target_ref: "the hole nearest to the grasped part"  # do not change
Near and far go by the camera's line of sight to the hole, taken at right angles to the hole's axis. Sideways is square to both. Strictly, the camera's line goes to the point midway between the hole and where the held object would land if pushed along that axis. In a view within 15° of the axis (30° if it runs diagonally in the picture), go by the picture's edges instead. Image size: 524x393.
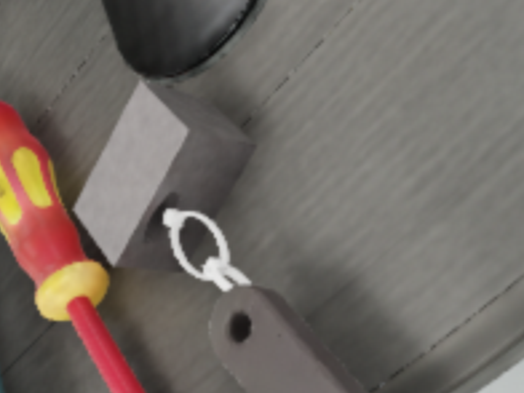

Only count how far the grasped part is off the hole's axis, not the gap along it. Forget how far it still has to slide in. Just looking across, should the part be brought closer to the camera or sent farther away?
farther away
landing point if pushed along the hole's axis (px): [166, 208]
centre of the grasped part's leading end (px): [168, 211]
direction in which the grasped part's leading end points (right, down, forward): [-0.51, -0.44, 0.74]

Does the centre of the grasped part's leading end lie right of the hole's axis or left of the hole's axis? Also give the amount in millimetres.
right, 3 mm
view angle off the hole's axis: 49°
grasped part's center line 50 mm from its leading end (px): [269, 324]
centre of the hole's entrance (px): [161, 218]
